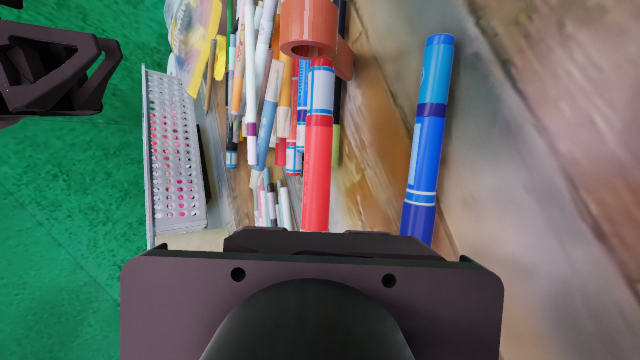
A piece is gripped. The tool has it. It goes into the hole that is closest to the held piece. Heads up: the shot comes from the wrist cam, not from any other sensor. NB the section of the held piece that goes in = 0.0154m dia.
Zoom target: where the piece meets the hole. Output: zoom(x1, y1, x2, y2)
zoom(260, 30, 410, 180)
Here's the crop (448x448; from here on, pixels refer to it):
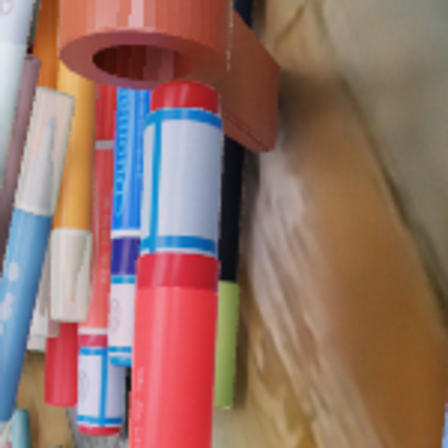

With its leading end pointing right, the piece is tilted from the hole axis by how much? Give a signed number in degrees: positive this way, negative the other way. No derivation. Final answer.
0
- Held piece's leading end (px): [185, 92]
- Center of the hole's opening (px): [143, 63]
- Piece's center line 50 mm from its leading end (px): [174, 345]
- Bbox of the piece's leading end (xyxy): [151, 78, 220, 105]
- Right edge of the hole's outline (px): [195, 67]
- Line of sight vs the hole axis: 71 degrees
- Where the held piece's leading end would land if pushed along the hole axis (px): [186, 69]
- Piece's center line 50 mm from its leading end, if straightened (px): [173, 345]
